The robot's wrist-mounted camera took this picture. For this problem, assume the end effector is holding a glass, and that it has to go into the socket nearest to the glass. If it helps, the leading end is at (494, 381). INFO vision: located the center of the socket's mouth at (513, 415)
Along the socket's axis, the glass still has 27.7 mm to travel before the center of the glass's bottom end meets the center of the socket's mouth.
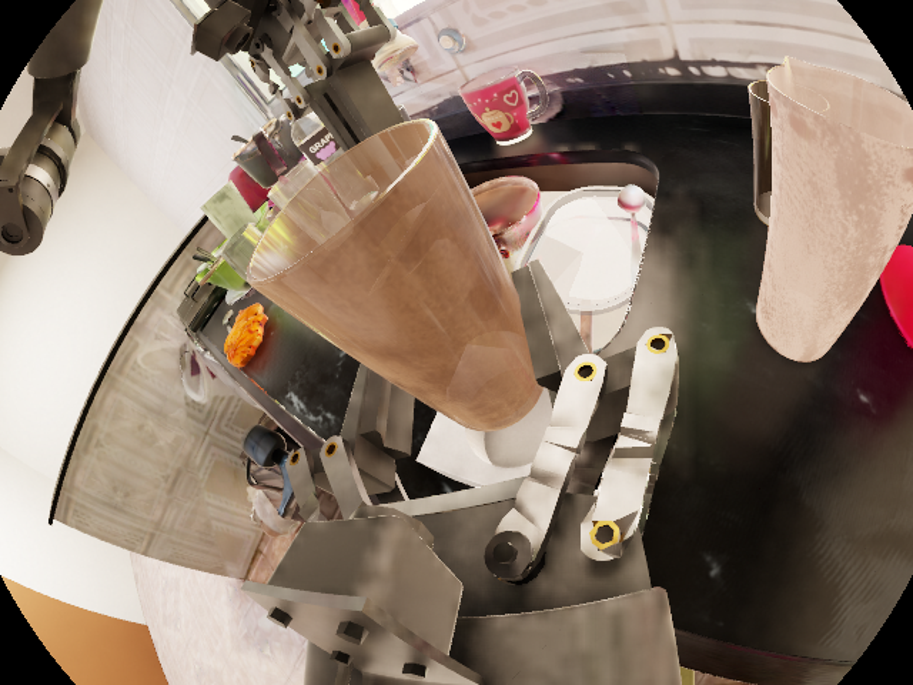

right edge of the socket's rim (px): (566, 403)
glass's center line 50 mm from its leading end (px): (442, 320)
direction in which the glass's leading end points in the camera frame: [0.46, 0.53, 0.72]
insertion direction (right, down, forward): [0.45, 0.54, 0.72]
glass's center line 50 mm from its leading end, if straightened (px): (444, 318)
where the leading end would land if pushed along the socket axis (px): (513, 404)
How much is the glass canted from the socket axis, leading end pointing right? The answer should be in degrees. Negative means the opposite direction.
0.8
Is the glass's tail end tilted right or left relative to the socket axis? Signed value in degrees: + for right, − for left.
-0.8
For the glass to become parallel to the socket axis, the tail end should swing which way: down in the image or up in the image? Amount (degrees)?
up, 0.5°
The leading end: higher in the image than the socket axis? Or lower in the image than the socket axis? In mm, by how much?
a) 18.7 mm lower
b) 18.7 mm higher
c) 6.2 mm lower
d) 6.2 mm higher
d
